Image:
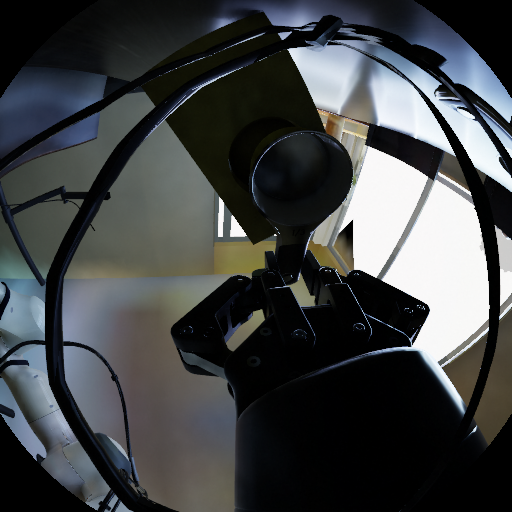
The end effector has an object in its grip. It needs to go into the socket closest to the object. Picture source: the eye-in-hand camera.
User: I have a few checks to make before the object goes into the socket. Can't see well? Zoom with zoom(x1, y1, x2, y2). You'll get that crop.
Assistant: zoom(130, 50, 350, 270)
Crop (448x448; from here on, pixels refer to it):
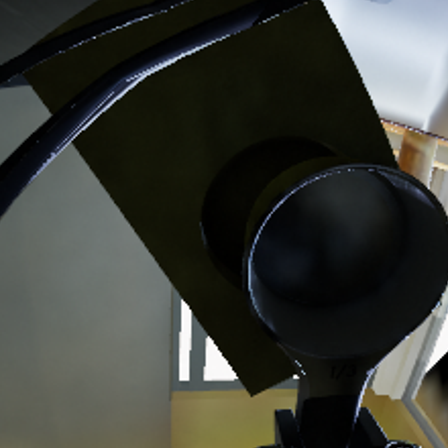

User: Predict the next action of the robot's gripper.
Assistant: Swing the object's back end 5° up in the image, pivoting on its leading end. Move the object 10.8 mm left and 1.8 mm up in the image. Then guide it straight in.

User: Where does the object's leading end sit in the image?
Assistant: (329, 236)

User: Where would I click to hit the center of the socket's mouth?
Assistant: (291, 223)

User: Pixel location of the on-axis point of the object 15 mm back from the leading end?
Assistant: (343, 254)

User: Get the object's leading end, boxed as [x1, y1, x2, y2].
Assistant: [245, 155, 406, 307]

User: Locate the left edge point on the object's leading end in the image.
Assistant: (245, 238)

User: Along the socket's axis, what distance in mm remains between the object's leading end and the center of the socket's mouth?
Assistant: 11.8 mm

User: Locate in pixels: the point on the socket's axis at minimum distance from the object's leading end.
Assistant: (298, 231)

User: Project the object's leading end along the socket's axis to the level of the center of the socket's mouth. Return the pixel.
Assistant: (320, 227)
